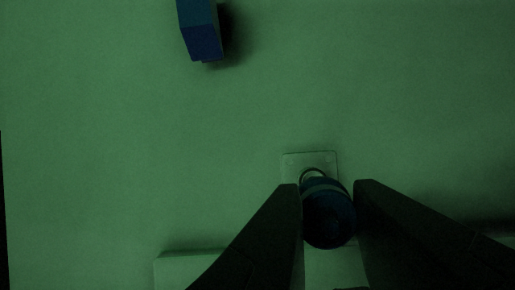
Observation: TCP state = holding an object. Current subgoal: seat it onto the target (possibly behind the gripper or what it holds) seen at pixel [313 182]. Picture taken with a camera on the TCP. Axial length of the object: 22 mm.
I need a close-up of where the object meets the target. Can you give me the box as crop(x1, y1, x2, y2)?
crop(250, 140, 360, 250)
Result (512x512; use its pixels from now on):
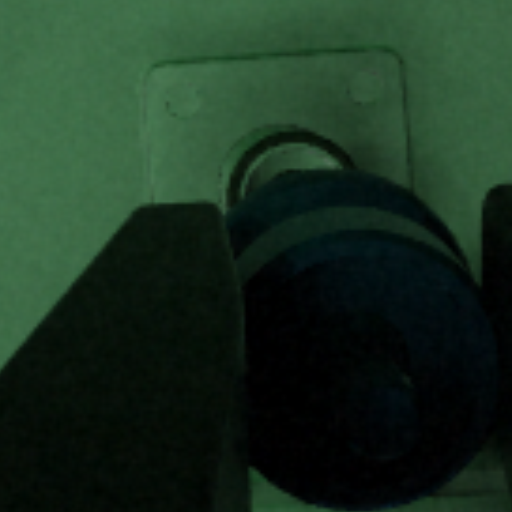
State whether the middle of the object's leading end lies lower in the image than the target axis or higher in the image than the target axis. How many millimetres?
4.2 mm lower
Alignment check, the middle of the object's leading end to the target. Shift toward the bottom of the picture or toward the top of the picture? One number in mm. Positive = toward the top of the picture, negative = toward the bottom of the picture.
+4.2
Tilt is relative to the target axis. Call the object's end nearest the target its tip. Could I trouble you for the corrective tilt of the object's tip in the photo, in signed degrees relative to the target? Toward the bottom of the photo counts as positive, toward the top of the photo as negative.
+7°
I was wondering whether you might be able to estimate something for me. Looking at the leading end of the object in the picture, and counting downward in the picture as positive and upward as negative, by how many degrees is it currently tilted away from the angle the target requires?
-7°
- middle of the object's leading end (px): [328, 300]
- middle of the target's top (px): [295, 199]
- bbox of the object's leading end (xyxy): [189, 165, 467, 433]
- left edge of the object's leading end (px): [188, 300]
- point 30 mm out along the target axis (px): [338, 239]
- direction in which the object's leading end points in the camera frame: [0.03, -0.11, 0.99]
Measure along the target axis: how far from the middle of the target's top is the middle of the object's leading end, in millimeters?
Hard to tell when looking along the axis: about 6 to 21 mm. A look from the side would settle it.
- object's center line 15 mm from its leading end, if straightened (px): [355, 335]
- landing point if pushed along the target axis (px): [303, 267]
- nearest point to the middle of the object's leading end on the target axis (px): [318, 221]
